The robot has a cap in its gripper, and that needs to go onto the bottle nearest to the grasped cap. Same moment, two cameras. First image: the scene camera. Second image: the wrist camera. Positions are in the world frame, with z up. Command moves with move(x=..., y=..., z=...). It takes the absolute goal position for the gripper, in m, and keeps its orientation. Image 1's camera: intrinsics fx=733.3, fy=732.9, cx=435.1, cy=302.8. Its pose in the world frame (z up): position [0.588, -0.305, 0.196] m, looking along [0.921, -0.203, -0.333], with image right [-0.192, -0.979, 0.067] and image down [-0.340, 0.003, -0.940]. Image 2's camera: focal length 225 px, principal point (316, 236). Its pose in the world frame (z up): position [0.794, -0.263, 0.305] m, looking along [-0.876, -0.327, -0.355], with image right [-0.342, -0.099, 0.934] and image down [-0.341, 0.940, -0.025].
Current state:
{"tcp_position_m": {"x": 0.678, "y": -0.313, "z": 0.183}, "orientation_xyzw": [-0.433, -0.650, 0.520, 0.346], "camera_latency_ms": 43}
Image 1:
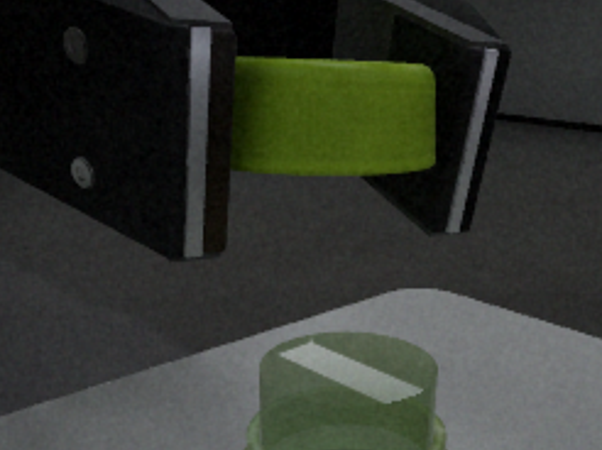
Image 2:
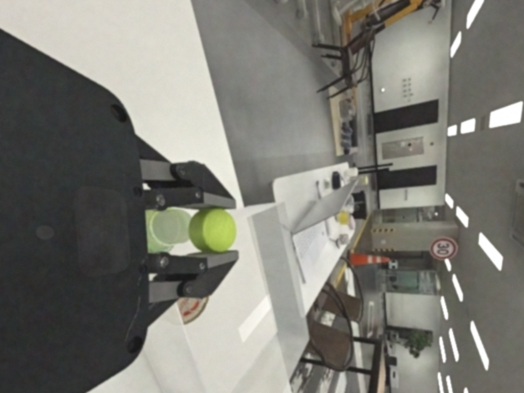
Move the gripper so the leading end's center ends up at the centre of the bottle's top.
move(x=0.678, y=-0.318, z=0.154)
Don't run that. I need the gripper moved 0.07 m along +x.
move(x=0.748, y=-0.313, z=0.183)
